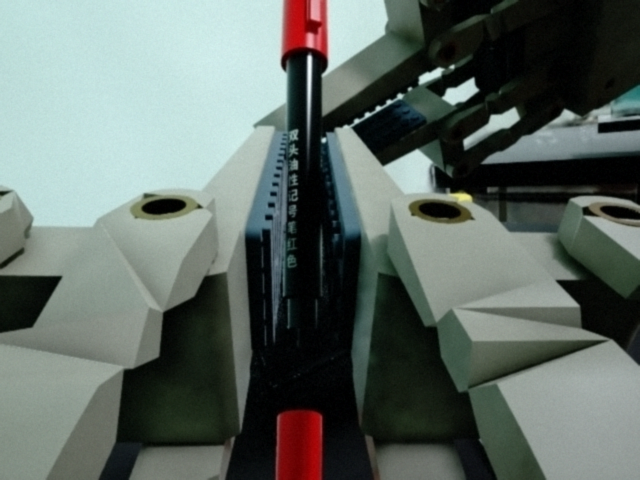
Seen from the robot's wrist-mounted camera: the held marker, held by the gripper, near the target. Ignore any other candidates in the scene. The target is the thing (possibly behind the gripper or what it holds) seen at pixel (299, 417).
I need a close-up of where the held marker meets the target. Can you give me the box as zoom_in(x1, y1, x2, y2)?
zoom_in(200, 210, 440, 450)
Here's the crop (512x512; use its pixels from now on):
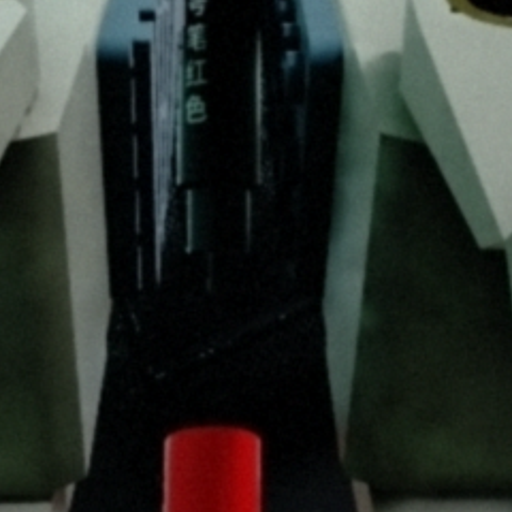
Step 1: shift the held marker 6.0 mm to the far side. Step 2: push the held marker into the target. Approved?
No. Tilt the held marker's tail end 24.1° to the far side, pivoting on its leading end. Then make that move, and guide it straight in.
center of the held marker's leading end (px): (217, 296)
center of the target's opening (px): (212, 441)
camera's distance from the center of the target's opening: 9.6 cm
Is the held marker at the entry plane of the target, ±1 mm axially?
no
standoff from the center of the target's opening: 12.9 mm
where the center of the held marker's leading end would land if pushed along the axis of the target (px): (215, 422)
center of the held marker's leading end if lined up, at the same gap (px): (215, 320)
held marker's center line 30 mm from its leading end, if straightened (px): (221, 75)
